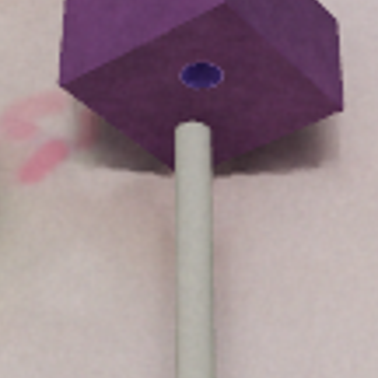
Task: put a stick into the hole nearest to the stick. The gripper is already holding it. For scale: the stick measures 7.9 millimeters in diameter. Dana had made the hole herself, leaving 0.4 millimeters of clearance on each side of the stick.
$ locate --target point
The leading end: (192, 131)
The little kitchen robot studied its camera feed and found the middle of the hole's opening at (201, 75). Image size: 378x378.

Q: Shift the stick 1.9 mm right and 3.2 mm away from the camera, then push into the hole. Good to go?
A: Not yet. That move goes the wrong way. Shift the stick 1.9 mm right and 3.2 mm towards the camera. Then slide it straight in.
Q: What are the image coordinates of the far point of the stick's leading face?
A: (192, 141)
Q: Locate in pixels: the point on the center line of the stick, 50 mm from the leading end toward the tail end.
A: (194, 337)
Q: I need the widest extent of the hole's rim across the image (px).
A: 39 px
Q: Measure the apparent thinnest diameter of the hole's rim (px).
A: 25 px
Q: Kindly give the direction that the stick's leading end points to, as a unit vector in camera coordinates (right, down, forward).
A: [0.02, -0.84, 0.54]
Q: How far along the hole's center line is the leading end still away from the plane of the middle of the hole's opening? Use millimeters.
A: 12.9 mm
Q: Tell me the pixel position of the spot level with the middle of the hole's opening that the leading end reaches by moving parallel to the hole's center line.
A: (193, 84)
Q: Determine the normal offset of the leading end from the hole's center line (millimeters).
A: 3.7 mm
